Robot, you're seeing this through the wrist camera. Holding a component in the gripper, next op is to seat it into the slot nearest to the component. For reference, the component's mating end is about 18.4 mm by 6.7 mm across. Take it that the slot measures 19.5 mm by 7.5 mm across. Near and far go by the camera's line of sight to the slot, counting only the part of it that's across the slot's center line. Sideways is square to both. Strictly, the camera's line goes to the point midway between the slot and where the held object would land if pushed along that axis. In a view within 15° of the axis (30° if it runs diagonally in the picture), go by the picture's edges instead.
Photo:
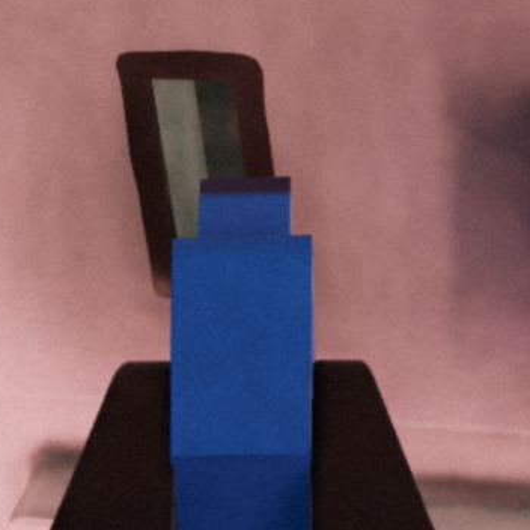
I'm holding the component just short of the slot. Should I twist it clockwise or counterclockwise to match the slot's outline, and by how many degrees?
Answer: Counterclockwise, 4 degrees.
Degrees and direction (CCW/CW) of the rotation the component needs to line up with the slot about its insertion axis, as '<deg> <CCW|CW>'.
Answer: 4 CCW
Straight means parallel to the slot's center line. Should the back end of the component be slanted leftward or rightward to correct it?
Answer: It should be slanted leftward.
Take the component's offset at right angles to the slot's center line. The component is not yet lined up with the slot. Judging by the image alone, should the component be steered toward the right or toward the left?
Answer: Toward the left
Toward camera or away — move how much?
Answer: 5.9 mm away from the camera.
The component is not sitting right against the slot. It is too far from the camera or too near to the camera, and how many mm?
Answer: Too near to the camera, by 5.9 mm.
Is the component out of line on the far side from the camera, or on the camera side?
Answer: On the camera side, 5.9 mm.
